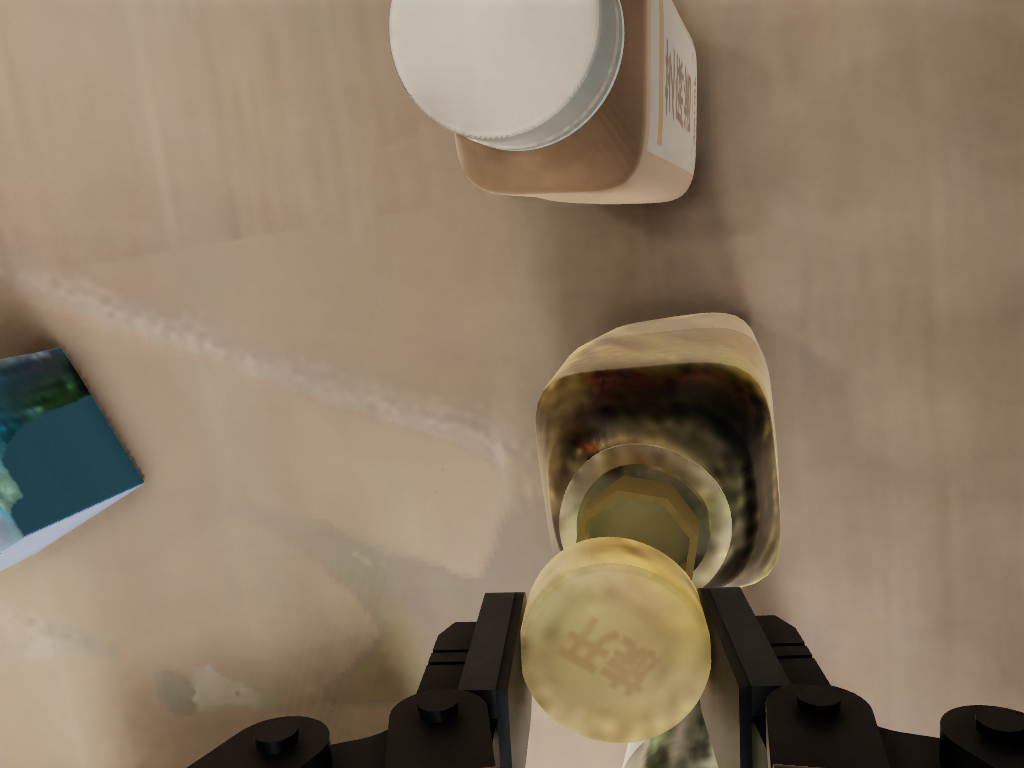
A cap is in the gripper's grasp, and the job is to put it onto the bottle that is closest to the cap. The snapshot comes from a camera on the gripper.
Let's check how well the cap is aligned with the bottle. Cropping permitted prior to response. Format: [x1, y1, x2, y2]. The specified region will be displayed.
[450, 360, 840, 750]
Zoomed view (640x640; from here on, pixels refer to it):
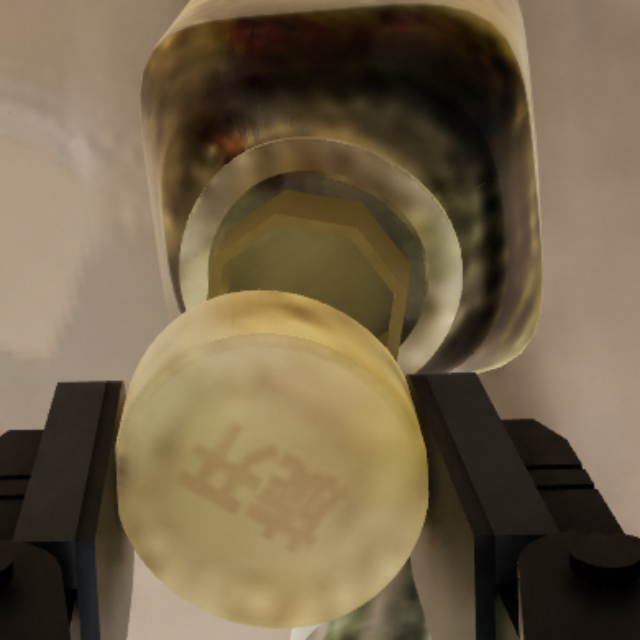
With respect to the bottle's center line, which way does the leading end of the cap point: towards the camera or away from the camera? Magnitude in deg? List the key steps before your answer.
Leading end at (267, 427)
10 mm back along its center line: (273, 462)
If it were straight, that would be at (254, 472)
The difference has a component of 13.7 px towards the camera
At about 9.54 px/mm, that's 13.7 / 9.54 = 1.4 mm
Its rear end leans asin(1.4 / 10) = 8° that way, so its leading end points away from the camera
So: away, 8°
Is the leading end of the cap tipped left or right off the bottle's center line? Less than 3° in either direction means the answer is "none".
left
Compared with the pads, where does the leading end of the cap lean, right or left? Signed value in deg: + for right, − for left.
-1
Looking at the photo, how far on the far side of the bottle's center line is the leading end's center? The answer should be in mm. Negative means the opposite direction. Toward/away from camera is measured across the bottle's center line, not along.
3.4
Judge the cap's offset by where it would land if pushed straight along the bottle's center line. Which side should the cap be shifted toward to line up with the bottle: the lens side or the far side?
the lens side
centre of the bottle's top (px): (303, 312)
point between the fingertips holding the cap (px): (269, 494)
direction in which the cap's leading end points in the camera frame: [0.06, -0.07, 1.00]
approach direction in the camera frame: [0.23, -0.17, 0.96]
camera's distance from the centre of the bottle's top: 17.8 cm
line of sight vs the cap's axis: 19°
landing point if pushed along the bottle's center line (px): (293, 337)
